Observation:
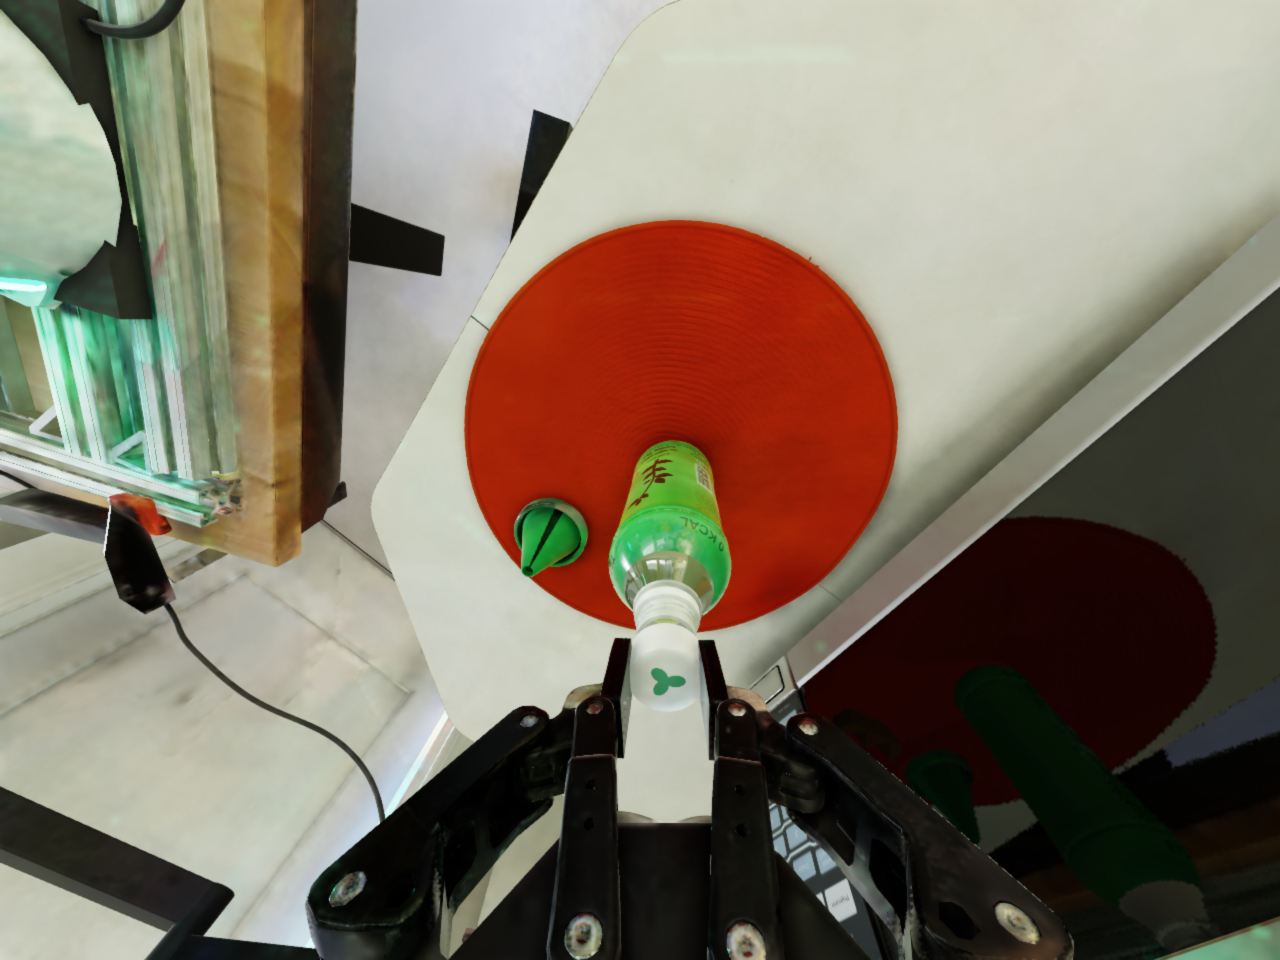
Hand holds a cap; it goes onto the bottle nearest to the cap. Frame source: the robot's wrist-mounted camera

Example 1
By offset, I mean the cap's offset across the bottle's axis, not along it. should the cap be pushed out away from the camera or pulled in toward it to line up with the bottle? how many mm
pulled in toward the camera, 3.6 mm
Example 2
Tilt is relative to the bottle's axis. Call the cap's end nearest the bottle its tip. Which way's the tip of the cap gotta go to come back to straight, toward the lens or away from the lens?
Toward
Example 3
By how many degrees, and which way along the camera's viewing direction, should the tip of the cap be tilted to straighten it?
6° toward the camera
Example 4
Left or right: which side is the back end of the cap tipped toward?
Right
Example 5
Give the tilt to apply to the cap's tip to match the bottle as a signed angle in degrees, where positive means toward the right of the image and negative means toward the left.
+2°
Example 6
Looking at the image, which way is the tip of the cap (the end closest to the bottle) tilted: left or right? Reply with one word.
left
